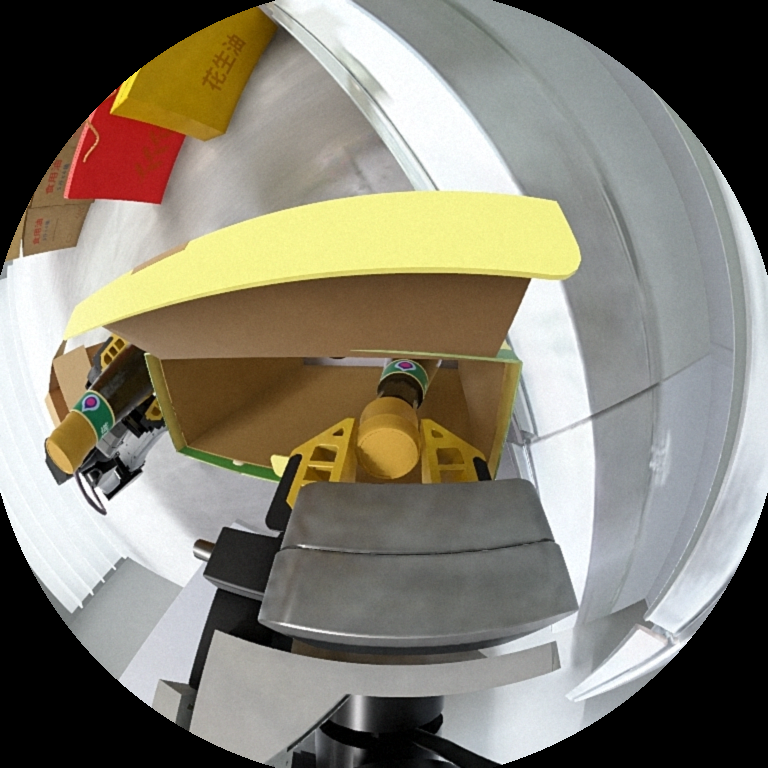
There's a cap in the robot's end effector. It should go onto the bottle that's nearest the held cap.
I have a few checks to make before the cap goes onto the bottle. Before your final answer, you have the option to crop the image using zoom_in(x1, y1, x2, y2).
zoom_in(340, 370, 440, 470)
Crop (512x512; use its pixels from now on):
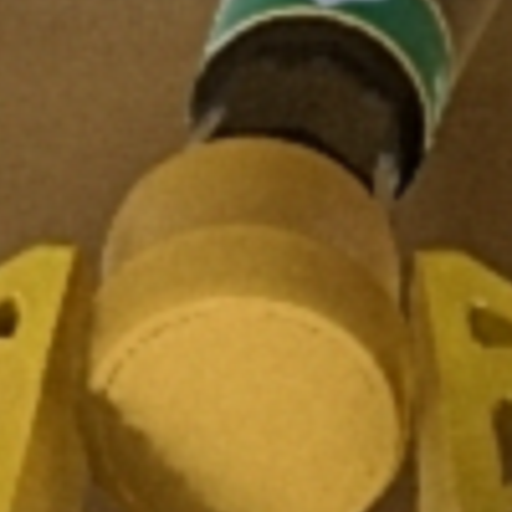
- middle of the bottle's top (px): [271, 226]
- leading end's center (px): [250, 272]
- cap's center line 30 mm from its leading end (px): [240, 413]
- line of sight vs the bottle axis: 29 deg
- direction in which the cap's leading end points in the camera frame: [0.05, -0.32, 0.95]
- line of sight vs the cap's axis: 27 deg
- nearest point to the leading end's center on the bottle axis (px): [252, 275]
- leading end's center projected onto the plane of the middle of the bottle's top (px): [269, 222]
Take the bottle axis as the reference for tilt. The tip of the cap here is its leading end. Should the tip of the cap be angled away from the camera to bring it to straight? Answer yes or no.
no
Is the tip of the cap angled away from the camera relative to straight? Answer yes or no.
yes
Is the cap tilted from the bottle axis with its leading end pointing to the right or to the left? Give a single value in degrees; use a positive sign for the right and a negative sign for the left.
-7
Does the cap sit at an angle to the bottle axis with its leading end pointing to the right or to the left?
left
